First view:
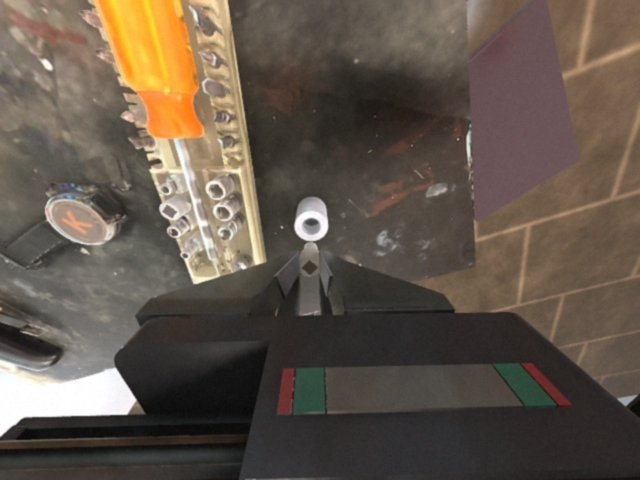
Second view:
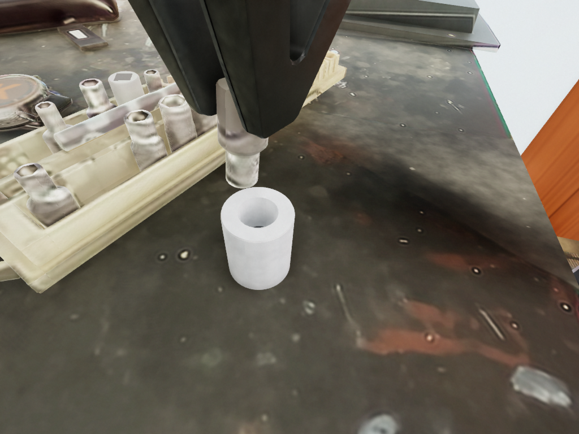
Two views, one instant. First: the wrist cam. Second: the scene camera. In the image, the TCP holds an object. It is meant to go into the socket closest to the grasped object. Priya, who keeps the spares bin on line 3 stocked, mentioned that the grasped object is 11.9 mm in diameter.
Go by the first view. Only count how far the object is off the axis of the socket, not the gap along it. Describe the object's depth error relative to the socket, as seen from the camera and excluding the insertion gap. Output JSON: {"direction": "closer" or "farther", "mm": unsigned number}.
{"direction": "farther", "mm": 6}

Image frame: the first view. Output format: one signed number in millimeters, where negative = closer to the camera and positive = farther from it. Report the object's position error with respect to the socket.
6

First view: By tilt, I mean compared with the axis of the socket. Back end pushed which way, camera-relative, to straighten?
Away from the camera.
